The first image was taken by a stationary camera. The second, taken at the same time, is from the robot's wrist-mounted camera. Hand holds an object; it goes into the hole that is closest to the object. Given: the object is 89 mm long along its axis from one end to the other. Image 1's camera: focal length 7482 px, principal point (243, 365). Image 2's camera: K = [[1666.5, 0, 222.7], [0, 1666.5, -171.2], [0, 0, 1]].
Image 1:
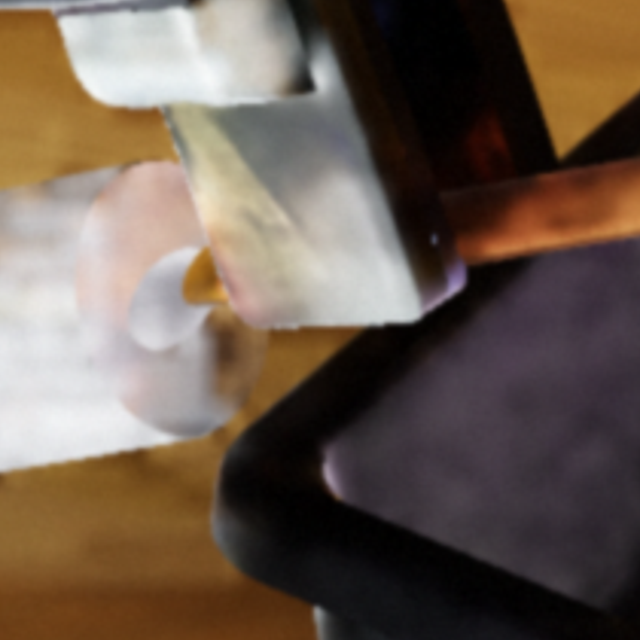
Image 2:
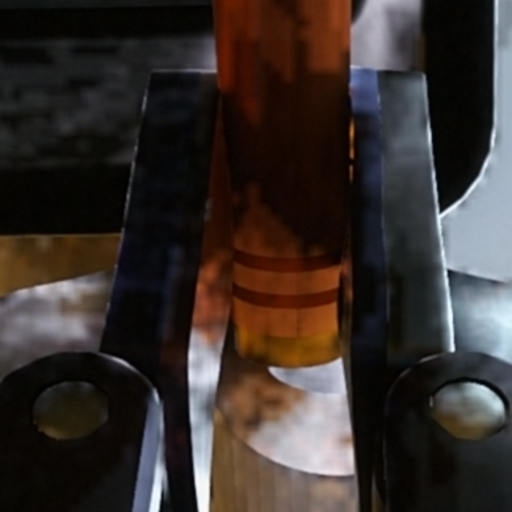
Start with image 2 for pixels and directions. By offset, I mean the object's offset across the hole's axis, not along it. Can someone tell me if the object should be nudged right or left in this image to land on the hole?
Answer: It should be nudged right.
